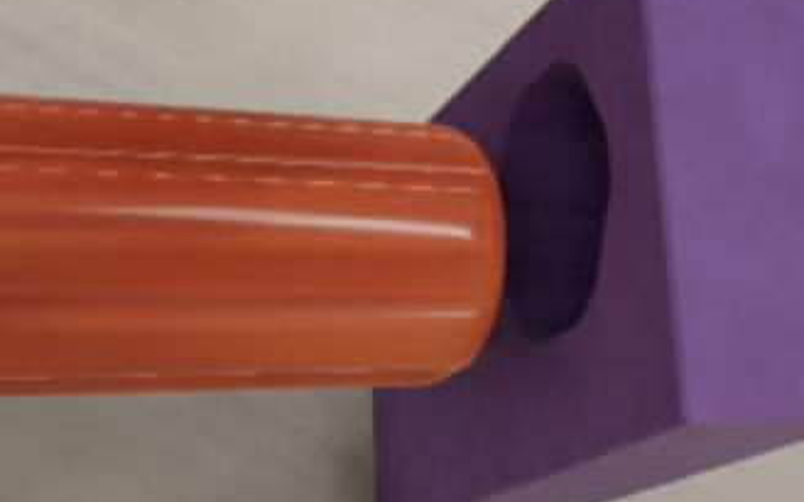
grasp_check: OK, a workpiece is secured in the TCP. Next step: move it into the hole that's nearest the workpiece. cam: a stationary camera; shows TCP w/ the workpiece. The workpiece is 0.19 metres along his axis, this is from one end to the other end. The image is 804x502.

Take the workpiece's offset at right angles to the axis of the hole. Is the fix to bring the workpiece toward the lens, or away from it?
Toward the lens, 6 mm.

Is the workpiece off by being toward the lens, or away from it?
Away from the lens, 6 mm.

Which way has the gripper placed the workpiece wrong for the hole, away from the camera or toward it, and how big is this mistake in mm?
Away from the camera, 6 mm.

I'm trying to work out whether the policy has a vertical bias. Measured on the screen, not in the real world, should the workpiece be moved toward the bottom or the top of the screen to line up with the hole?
Top
